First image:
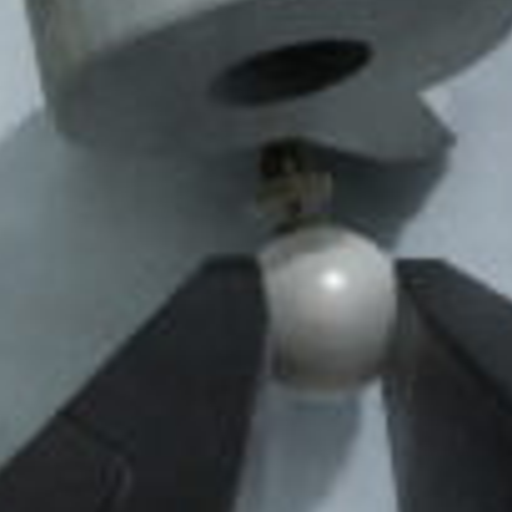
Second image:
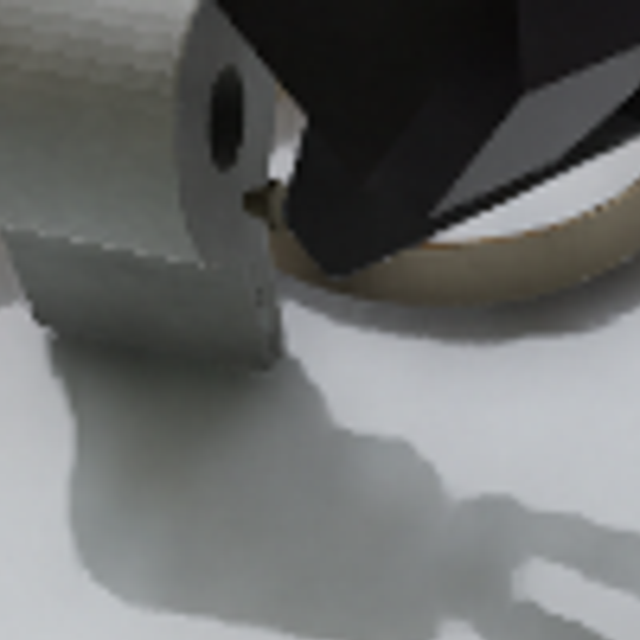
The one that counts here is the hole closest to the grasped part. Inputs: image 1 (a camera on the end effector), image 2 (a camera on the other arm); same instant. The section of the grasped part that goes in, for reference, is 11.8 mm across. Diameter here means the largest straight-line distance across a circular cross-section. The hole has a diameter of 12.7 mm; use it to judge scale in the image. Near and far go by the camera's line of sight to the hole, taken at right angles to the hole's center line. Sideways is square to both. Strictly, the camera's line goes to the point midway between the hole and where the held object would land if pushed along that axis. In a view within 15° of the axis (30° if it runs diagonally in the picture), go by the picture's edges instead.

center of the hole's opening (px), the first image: [288, 74]
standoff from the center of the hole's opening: 2.3 mm
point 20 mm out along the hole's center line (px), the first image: [355, 341]
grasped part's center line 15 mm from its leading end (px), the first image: [325, 325]
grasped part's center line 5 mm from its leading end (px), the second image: [280, 205]
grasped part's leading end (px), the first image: [276, 144]
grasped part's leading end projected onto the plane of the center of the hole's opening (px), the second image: [227, 198]
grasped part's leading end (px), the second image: [244, 202]
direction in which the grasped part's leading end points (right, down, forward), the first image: [-0.23, -0.93, 0.30]
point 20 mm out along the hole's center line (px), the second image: [373, 146]
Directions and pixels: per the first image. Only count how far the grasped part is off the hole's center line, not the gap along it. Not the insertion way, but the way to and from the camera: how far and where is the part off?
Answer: 9.4 mm too far from the camera
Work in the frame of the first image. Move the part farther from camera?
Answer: No
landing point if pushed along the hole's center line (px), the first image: [269, 116]
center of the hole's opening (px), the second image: [227, 118]
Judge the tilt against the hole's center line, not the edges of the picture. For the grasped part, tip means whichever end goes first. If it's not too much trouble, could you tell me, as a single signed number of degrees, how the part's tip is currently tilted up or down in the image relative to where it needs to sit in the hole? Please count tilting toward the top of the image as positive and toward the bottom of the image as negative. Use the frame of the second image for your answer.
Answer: -4°
